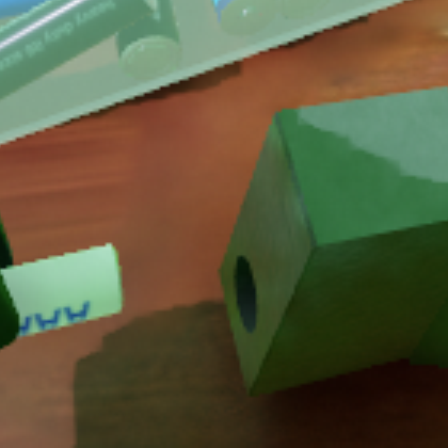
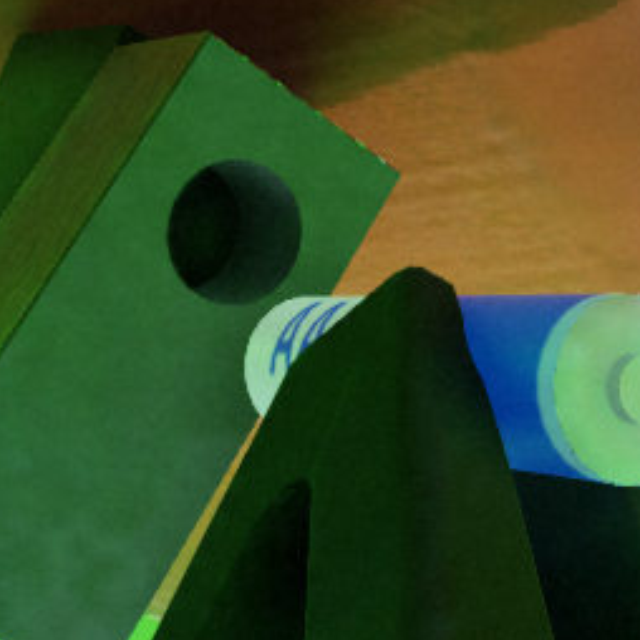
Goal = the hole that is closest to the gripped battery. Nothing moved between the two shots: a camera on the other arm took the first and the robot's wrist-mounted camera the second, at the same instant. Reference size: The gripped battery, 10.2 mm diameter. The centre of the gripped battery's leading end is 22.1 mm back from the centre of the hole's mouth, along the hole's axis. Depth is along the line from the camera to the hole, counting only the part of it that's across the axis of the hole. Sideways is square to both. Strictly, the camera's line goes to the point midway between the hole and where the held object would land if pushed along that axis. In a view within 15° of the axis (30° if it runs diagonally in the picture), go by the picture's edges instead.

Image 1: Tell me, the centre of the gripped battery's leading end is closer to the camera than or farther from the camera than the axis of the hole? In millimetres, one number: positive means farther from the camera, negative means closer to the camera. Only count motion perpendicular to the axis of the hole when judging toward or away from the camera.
-7
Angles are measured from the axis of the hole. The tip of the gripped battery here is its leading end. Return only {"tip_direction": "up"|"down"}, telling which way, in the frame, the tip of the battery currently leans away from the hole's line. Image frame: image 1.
{"tip_direction": "up"}
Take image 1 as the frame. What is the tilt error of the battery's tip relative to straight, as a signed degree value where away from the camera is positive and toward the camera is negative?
-5°
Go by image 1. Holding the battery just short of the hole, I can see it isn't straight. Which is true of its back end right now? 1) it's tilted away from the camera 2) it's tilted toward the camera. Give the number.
1
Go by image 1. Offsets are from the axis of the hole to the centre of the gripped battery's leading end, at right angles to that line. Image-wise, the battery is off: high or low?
High
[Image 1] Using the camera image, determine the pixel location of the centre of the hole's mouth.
(245, 293)
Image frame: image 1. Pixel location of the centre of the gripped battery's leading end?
(118, 277)
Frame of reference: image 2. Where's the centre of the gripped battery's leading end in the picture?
(303, 365)
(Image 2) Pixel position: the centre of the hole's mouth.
(235, 232)
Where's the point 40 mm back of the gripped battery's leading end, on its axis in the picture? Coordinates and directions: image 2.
(592, 385)
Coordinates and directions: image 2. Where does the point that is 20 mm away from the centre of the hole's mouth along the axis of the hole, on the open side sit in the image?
(321, 243)
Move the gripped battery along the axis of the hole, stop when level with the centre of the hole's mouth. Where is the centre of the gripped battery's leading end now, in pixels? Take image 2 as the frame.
(209, 338)
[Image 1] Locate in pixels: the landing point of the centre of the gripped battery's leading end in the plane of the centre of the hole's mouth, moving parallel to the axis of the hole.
(251, 251)
